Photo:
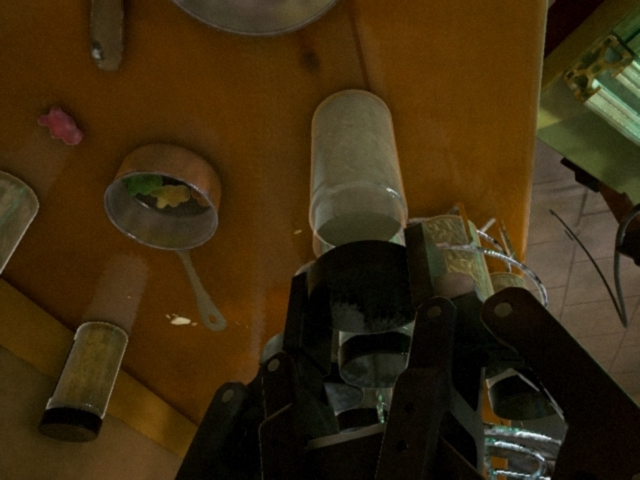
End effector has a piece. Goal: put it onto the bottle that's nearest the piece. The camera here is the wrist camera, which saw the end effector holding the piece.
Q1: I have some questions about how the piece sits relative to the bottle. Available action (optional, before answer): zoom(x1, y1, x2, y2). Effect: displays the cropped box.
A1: zoom(280, 130, 480, 330)
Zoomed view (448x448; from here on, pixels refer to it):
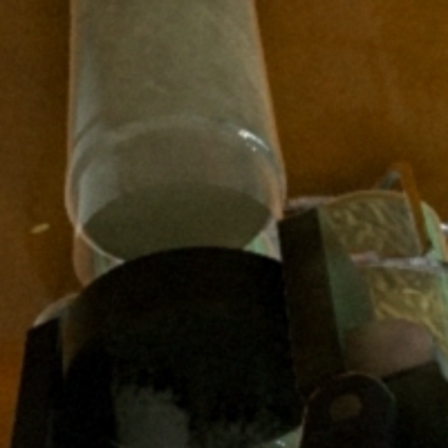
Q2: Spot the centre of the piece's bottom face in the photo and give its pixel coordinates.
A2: (193,331)
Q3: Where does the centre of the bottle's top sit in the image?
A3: (176,207)
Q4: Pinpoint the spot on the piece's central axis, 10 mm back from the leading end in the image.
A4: (198,379)
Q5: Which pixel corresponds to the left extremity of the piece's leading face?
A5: (64,340)
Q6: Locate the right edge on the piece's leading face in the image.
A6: (325,321)
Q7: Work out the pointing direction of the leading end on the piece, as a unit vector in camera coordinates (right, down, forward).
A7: [-0.01, -0.75, 0.66]
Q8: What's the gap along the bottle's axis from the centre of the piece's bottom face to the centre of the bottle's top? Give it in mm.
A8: 32 mm
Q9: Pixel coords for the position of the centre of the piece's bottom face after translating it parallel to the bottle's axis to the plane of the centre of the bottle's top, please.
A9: (183,197)
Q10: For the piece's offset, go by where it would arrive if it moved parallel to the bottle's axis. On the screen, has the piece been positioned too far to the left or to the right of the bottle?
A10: It has been positioned too far to the right.
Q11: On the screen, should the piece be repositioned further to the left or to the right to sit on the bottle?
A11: It should be repositioned further to the left.
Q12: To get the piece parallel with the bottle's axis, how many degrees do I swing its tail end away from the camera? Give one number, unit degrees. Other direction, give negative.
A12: 0
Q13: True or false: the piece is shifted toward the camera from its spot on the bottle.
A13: True
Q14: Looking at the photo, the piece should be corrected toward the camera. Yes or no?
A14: No
